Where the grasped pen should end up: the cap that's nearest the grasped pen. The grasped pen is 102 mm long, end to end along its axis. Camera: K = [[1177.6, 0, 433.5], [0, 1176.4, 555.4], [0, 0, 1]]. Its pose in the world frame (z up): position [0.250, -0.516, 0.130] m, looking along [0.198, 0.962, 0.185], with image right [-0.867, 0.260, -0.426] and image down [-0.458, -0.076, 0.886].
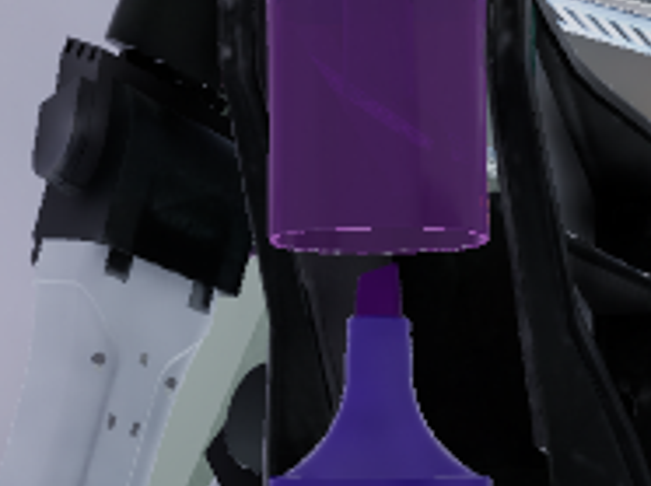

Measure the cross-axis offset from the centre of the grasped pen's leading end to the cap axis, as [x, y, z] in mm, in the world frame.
[0.4, 1.5, 0.2]

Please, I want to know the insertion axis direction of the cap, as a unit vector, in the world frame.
[0.45, 0.00, -0.90]

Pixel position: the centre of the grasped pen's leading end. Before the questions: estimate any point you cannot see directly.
(379, 263)

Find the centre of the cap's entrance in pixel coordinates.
(379, 241)

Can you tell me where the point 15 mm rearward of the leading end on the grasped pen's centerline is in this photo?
(380, 388)

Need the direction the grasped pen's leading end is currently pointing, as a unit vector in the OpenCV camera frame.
[0.00, -1.00, -0.09]

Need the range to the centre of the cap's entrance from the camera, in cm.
15.0 cm

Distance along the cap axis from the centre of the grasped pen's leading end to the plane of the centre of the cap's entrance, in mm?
3.0 mm

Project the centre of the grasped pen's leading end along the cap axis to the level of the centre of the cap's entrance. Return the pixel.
(378, 238)

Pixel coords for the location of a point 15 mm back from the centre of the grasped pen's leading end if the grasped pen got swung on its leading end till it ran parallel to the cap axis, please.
(380, 388)
